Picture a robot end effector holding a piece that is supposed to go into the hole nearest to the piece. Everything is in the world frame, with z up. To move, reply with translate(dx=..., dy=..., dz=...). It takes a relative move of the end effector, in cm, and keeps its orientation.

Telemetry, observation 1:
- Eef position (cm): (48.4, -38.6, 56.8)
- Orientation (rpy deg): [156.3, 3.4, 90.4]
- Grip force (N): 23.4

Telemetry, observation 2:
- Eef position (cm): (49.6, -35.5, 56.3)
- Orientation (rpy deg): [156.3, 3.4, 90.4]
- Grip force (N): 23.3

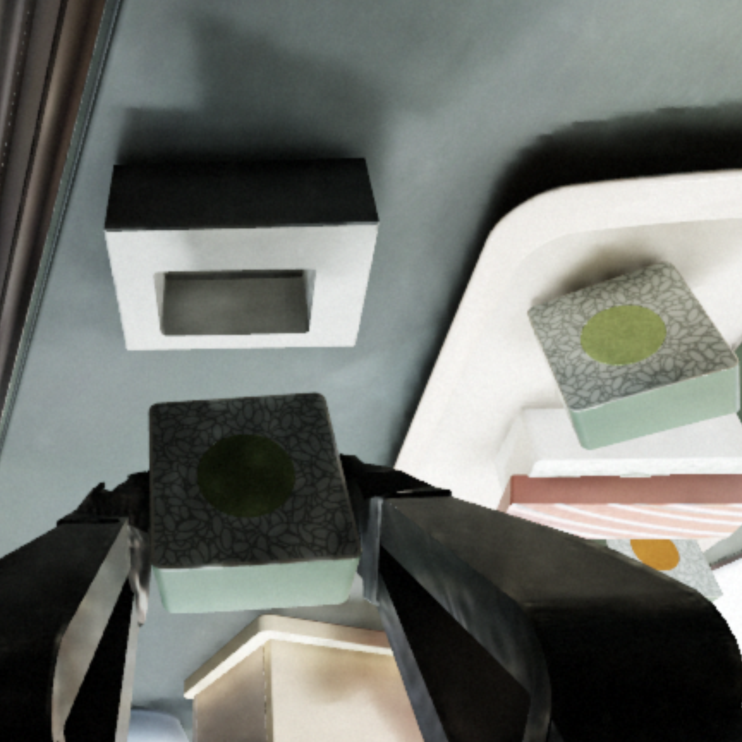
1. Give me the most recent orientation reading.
[156.3, 3.4, 90.4]
